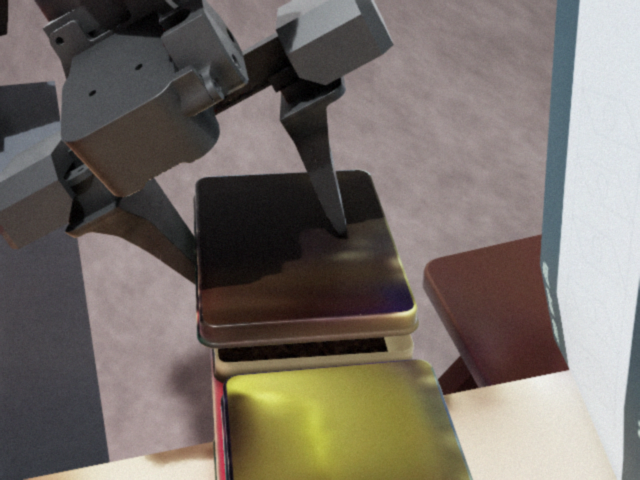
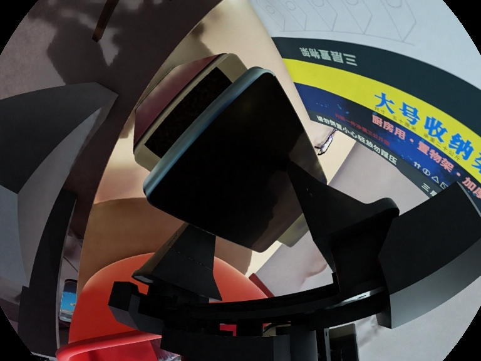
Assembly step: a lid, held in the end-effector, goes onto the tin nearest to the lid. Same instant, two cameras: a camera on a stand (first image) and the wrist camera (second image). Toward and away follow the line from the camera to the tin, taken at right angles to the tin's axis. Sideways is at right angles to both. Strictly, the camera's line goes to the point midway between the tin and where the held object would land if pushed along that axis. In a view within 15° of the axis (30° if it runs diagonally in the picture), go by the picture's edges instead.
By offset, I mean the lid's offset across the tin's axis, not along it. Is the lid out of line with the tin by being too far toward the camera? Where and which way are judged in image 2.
No
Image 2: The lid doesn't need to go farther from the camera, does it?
No, it doesn't.
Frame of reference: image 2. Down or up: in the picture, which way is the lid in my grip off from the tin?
down
